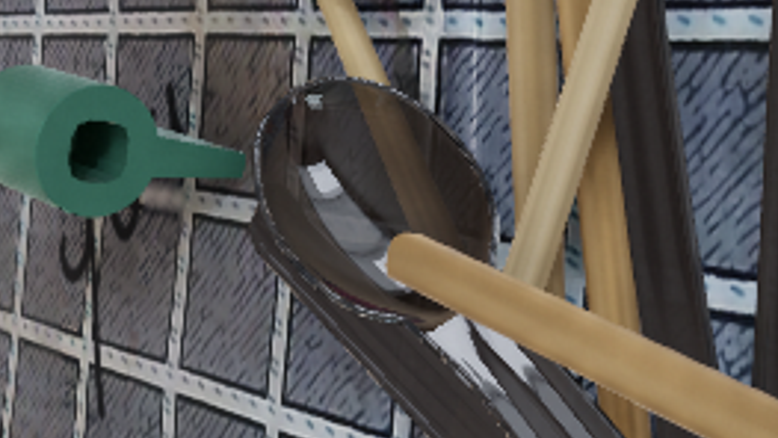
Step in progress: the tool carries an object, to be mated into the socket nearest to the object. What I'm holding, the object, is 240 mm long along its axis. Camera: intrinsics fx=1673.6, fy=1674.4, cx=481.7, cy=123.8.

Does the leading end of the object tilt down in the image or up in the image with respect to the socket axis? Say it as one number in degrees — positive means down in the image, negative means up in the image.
-4
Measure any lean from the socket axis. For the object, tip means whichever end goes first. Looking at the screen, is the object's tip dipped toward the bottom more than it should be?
No
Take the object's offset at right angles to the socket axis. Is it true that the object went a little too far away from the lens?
No
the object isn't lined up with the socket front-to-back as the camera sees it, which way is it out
forward, toward the camera
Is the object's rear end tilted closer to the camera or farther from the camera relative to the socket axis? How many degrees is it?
Closer, 1°
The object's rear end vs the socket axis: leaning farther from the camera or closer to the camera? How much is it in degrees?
Closer, 1°
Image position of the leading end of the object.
(403, 255)
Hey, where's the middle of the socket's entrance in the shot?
(99, 151)
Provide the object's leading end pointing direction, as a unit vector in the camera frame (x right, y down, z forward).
[-0.57, -0.20, 0.80]
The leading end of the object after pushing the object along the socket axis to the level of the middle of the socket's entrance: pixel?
(88, 145)
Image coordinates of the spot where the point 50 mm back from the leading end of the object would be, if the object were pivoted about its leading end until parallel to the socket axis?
(630, 334)
